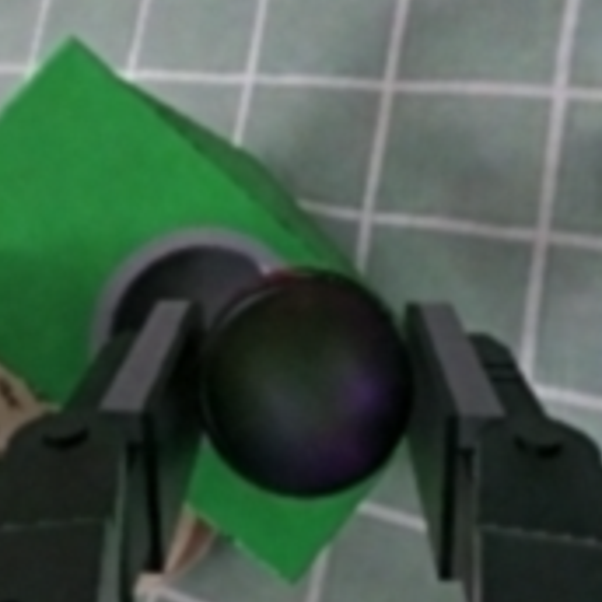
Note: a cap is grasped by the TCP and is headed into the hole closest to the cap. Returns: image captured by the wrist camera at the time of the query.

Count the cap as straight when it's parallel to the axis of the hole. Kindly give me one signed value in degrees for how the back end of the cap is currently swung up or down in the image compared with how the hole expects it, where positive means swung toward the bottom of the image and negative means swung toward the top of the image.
-11°

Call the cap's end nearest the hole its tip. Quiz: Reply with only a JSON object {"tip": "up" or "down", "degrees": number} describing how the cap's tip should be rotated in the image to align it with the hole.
{"tip": "up", "degrees": 11}

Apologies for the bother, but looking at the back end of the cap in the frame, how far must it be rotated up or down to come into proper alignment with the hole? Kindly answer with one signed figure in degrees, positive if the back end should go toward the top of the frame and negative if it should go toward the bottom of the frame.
-11°

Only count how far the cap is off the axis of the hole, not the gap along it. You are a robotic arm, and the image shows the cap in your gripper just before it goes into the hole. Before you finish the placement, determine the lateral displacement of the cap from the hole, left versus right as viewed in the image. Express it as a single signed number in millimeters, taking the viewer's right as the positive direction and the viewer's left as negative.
+12.7 mm

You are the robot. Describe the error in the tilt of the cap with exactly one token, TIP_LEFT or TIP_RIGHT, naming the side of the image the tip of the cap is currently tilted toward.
TIP_RIGHT

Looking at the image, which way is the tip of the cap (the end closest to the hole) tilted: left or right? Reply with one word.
right
